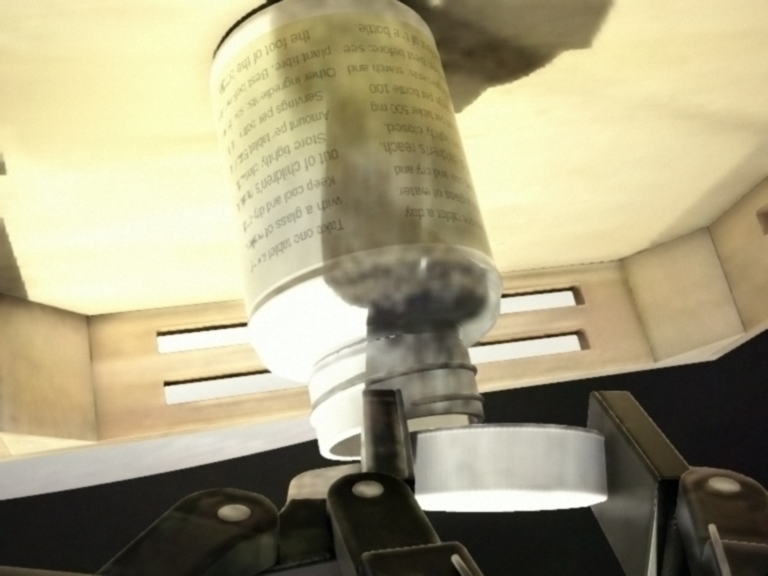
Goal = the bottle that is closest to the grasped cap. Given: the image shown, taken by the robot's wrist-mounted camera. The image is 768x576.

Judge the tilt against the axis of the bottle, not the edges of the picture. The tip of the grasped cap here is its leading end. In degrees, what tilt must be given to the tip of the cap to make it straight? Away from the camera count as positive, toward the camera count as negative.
+2°
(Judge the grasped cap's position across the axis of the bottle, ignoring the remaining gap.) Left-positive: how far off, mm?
-17.5 mm
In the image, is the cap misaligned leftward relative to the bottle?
No
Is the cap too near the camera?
Yes
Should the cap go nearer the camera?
No
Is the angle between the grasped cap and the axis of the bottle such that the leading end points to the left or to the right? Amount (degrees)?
Right, 12°
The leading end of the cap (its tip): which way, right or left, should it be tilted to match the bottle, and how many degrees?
Left, 12°
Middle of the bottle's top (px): (403, 437)
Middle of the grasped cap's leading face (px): (495, 440)
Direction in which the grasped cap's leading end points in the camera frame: [-0.01, -0.95, 0.31]
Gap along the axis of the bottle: 7.9 mm
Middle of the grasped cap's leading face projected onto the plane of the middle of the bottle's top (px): (485, 400)
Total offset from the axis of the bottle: 24.4 mm
